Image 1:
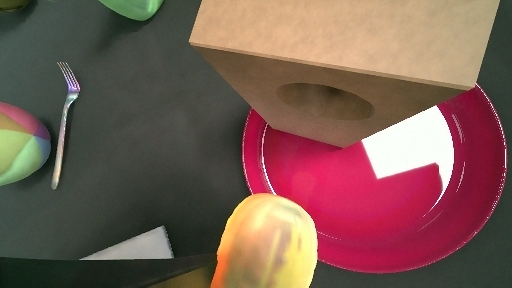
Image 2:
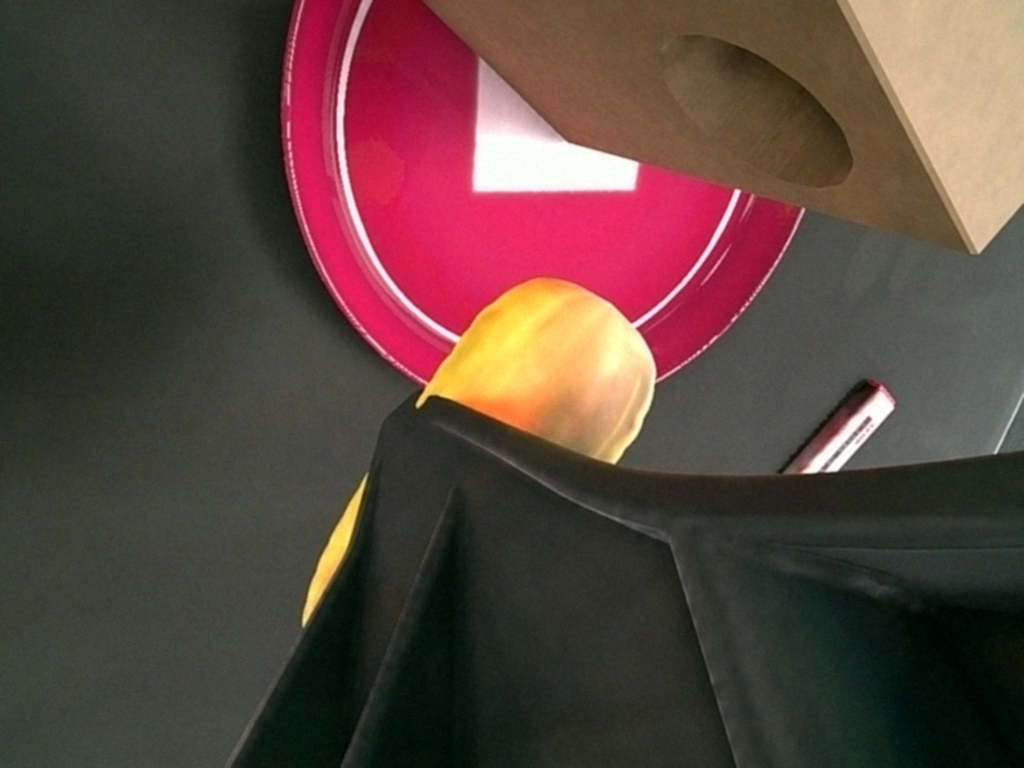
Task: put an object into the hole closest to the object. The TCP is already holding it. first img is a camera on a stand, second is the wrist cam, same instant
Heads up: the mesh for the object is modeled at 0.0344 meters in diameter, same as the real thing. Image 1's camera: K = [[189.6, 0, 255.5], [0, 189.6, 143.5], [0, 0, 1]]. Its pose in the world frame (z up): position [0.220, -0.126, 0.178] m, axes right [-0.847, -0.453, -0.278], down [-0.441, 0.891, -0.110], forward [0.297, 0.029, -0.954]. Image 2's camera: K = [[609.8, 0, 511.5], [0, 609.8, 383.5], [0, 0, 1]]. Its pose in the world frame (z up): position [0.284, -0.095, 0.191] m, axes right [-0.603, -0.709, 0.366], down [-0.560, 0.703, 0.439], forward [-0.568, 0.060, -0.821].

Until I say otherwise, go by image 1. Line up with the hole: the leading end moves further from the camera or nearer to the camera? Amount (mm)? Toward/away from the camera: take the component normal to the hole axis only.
4.5 mm further
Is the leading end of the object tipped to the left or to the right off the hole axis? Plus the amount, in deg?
0°
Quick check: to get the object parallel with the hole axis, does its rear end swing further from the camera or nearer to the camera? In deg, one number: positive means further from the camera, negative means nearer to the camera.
0
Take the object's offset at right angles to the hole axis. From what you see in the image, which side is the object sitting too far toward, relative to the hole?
The left
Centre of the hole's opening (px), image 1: (321, 104)
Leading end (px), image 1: (282, 197)
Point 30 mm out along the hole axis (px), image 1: (298, 177)
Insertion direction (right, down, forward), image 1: [0.30, -0.95, 0.02]
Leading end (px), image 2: (610, 303)
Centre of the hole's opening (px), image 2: (750, 117)
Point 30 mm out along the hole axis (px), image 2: (637, 264)
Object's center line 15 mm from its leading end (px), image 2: (556, 373)
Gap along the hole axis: 38.5 mm
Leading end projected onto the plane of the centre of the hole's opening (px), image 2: (760, 106)
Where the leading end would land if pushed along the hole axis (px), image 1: (313, 98)
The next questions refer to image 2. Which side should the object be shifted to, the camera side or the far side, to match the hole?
The far side, 5.7 mm.
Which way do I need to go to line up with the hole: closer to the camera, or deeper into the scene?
Deeper into the scene.
